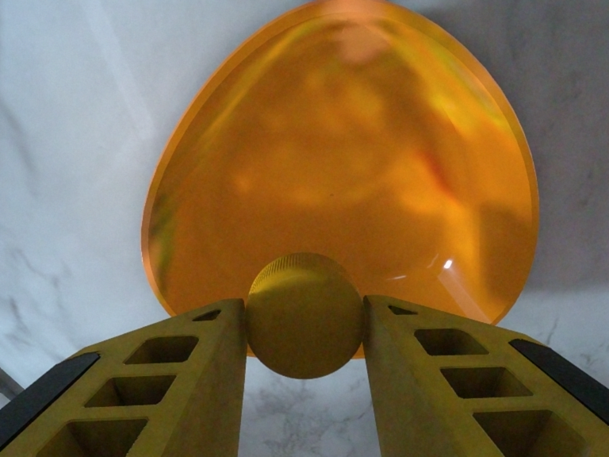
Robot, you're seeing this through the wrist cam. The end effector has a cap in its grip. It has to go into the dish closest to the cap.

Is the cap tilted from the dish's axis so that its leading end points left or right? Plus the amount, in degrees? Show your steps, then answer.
Leading end at (304, 306)
10 mm back along its center line: (305, 322)
If it were straight, that would be at (304, 336)
The difference has a component of 1.9 px right
At about 4.09 px/mm, that's 1.9 / 4.09 = 0.5 mm
Its tail end leans asin(0.5 / 10) = 3° that way, so its leading end points left
Answer: 3° left
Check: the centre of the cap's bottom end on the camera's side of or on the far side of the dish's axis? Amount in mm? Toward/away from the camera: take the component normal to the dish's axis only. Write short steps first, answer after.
Leading end at (304, 306), dish at (347, 252)
Gap along the axis ≈ 7.8 mm
Pushed straight in, it lands at (303, 286)
Its miss has a component of 29.8 px away from the camera
Scale that way ≈ 2.73 px/mm
Offset = 29.8 / 2.73 = 10.9 mm
Answer: 10.9 mm to the far side
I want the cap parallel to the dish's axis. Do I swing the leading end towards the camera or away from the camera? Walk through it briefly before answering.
If it were straight, the cap would be seen about 47° from end-on
It's seen about 23° from end-on
Its tail end leans 47 - 23 = 24° towards the camera, so its leading end points away from the camera
Answer: Towards
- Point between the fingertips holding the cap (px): (304, 304)
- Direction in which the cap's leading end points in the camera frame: [-0.02, -0.19, 0.98]
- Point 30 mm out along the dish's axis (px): (365, 345)
